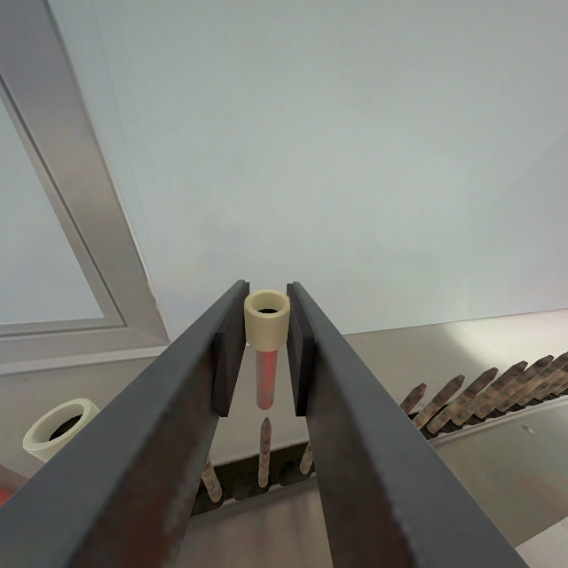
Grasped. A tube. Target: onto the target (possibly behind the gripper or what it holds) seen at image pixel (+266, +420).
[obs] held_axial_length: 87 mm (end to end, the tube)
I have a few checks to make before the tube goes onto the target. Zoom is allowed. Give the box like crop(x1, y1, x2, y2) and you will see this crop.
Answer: crop(230, 350, 330, 450)
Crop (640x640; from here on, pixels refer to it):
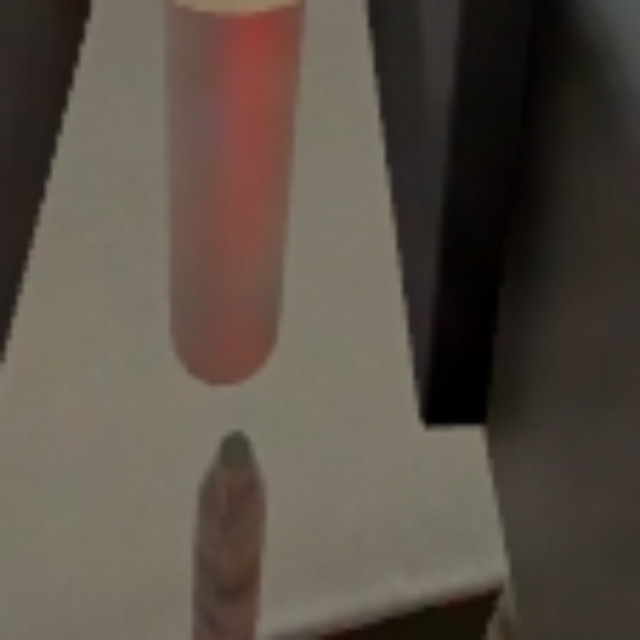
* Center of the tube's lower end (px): [225, 323]
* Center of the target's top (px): [235, 451]
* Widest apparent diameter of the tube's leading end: 121 px
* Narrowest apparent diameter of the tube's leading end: 107 px
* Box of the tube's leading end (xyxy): [170, 266, 279, 385]
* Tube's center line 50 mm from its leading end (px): [234, 29]
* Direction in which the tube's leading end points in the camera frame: [-0.07, 0.86, 0.50]
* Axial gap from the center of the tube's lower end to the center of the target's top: 22.3 mm
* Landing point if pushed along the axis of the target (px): [220, 423]
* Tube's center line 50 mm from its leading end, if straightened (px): [239, 17]
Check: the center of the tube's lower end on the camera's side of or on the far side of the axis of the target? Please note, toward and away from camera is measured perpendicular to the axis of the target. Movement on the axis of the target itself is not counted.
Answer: Far side
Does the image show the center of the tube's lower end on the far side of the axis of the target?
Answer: Yes
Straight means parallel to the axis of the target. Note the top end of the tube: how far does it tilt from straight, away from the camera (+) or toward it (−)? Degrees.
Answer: -1.5°
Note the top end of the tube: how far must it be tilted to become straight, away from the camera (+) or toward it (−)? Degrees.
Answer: 1.5°
